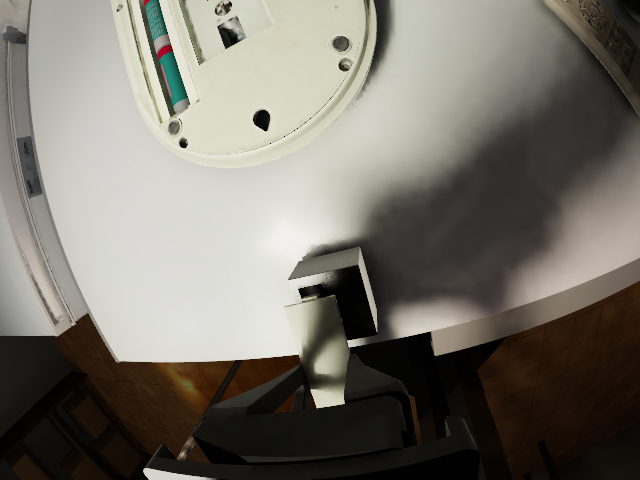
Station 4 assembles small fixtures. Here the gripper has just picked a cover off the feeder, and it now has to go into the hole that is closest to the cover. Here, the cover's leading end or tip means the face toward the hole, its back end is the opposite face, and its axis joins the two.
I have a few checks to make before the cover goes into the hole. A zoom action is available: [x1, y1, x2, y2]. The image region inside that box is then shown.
[260, 240, 360, 340]
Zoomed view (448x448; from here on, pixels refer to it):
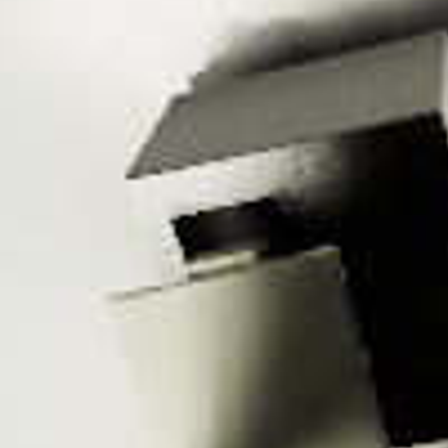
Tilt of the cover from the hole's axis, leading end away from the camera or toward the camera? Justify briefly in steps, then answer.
If it were straight, the cover would be seen about 31° from end-on
It's seen about 18° from end-on
Its back end leans 31 - 18 = 13° toward the camera, so its leading end points away from the camera
Answer: Away
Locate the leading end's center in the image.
(234, 257)
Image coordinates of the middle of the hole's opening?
(234, 240)
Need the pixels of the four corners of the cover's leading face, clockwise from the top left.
(196, 252), (265, 236), (272, 261), (203, 277)
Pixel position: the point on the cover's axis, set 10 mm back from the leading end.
(224, 280)
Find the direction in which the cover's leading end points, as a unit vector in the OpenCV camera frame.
[0.10, -0.09, 0.99]
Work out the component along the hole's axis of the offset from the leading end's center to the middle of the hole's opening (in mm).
1.0
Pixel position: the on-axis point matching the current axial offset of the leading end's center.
(232, 244)
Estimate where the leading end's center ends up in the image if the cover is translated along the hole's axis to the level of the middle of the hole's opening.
(235, 253)
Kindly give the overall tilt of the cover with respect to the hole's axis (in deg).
13
